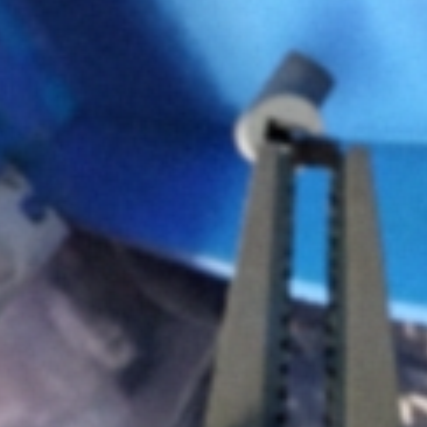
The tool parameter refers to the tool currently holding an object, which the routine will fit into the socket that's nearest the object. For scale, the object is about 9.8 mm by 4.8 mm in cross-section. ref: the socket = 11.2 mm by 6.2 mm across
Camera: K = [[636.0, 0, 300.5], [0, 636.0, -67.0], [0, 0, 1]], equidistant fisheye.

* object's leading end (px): (312, 142)
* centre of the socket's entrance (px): (286, 134)
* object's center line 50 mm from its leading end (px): (313, 149)
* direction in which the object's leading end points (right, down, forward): [0.02, 0.30, 0.95]
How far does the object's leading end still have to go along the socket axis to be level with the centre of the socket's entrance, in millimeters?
Can't tell exactly from nearly end-on: probably 8 to 27 mm. A side view would help.
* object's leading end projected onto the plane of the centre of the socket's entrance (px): (300, 140)
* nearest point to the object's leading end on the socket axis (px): (297, 135)
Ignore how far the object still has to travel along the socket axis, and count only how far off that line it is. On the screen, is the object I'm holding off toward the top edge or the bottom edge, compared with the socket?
bottom
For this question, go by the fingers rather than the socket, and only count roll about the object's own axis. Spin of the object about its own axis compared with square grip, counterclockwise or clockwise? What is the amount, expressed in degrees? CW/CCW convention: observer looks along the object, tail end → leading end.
clockwise, 5 degrees
